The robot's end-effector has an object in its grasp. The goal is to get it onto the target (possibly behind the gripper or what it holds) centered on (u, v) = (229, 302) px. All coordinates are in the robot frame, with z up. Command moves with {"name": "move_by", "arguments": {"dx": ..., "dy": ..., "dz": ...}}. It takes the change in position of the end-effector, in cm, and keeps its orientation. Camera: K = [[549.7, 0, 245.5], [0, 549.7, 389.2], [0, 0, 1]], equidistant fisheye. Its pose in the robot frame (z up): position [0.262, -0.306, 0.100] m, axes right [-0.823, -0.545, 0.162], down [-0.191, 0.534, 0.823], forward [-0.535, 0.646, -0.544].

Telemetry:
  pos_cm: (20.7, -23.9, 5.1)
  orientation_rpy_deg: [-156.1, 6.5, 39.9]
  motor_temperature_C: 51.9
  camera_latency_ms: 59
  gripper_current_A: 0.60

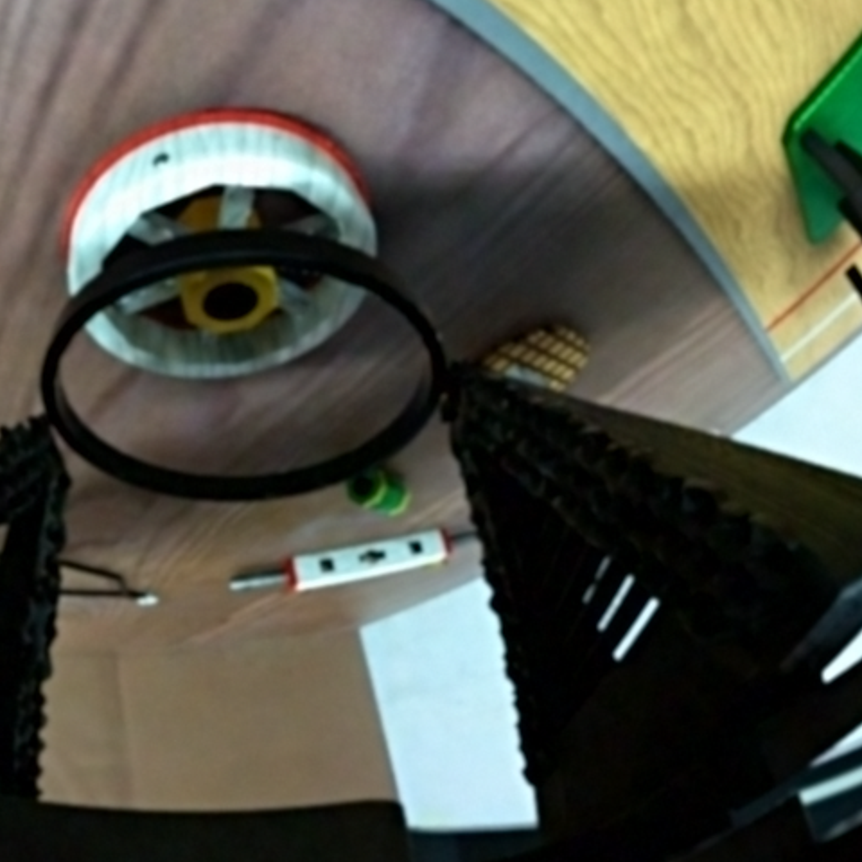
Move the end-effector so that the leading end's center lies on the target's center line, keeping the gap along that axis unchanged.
{"name": "move_by", "arguments": {"dx": 0.0, "dy": -0.1, "dz": 0.0}}
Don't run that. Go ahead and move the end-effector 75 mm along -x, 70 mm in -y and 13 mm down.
{"name": "move_by", "arguments": {"dx": -7.5, "dy": -7.0, "dz": -1.3}}
